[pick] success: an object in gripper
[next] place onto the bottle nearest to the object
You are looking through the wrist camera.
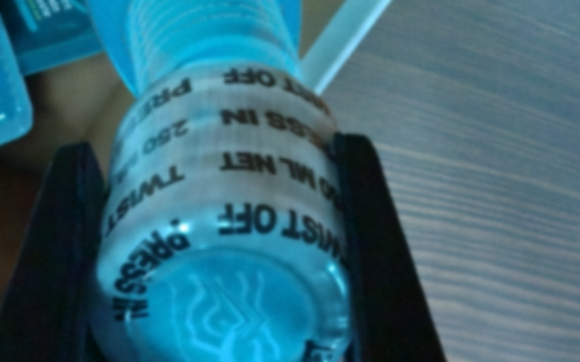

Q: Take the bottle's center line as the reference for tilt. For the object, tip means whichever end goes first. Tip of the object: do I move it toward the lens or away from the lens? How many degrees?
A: Toward the lens, 6°

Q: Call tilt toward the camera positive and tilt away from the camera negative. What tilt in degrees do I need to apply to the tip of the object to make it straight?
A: +6°

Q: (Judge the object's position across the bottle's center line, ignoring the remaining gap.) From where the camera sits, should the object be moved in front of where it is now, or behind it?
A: in front

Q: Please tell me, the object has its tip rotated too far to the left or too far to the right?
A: Too far to the right.

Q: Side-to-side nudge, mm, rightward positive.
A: 1.2 mm

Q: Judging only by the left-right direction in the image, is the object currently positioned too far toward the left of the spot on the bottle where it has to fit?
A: Yes
